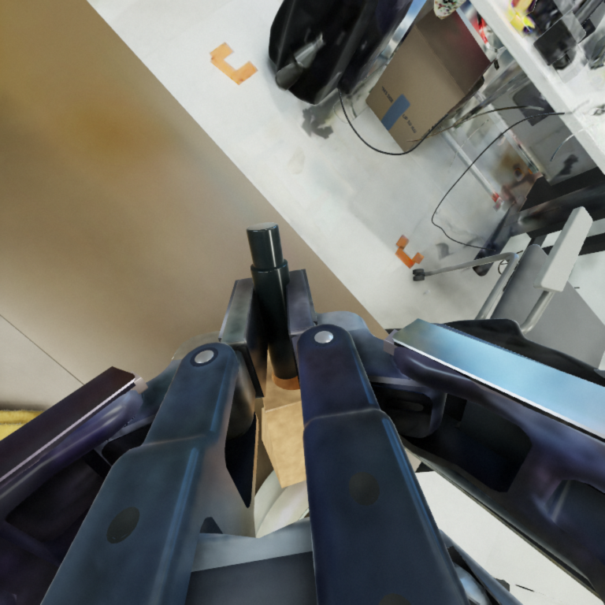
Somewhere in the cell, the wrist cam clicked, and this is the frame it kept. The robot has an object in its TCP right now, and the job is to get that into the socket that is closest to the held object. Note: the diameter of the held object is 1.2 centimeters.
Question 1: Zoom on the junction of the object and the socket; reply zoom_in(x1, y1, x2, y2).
zoom_in(190, 250, 360, 420)
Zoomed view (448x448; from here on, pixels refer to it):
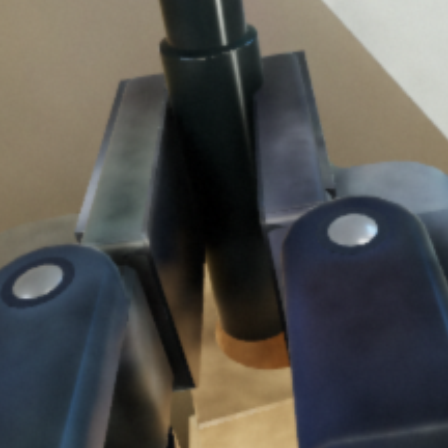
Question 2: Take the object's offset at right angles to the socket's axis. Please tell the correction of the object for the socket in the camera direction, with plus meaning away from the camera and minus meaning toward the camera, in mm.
-1.7 mm
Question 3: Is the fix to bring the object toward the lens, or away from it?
Toward the lens, 1.7 mm.
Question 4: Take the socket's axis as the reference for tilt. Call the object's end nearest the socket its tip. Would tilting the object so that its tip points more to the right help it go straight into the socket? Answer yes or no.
no
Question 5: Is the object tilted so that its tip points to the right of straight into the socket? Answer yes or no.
yes
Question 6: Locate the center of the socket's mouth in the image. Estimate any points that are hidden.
(274, 323)
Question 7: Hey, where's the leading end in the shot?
(258, 313)
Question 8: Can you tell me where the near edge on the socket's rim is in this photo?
(281, 368)
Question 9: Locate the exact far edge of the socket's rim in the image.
(269, 284)
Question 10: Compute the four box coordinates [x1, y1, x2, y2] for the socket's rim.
[215, 283, 334, 369]
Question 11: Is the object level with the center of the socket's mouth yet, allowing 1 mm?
yes
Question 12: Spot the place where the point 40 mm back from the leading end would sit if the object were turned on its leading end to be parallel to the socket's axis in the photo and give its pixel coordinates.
(223, 68)
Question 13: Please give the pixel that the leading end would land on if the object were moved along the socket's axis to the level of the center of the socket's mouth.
(258, 317)
